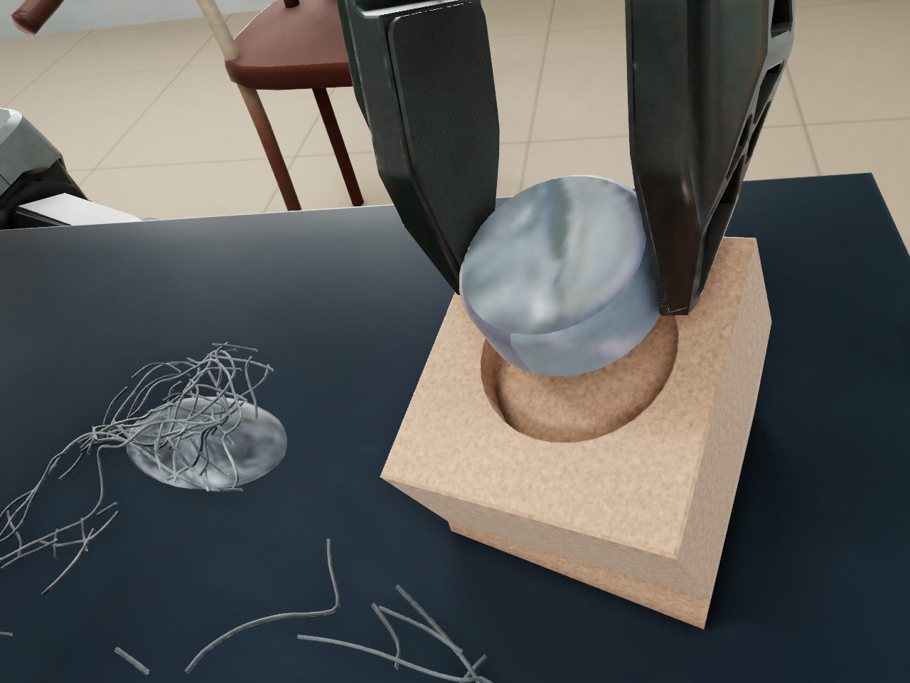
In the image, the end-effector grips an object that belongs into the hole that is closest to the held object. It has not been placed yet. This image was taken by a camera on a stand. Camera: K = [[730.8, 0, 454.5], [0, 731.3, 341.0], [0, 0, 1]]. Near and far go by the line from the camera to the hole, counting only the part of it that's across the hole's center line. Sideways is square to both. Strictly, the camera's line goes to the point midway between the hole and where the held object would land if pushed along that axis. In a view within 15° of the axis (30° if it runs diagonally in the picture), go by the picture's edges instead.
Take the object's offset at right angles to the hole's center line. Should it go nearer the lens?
Yes

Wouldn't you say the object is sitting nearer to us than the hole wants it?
No

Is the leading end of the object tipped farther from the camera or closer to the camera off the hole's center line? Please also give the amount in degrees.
Closer, 1°

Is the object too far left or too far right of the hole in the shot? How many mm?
Right, 5.4 mm

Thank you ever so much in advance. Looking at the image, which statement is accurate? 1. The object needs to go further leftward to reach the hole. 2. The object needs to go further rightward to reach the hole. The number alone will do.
1

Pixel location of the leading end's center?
(573, 292)

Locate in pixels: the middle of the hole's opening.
(573, 347)

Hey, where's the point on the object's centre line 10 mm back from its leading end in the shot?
(555, 262)

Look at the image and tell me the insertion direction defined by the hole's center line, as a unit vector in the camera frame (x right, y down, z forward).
[0.43, 0.47, 0.77]

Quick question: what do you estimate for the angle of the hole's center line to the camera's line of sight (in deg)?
34°

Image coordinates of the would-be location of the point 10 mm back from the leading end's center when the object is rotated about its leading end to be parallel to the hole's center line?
(556, 262)

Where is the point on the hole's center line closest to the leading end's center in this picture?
(557, 321)
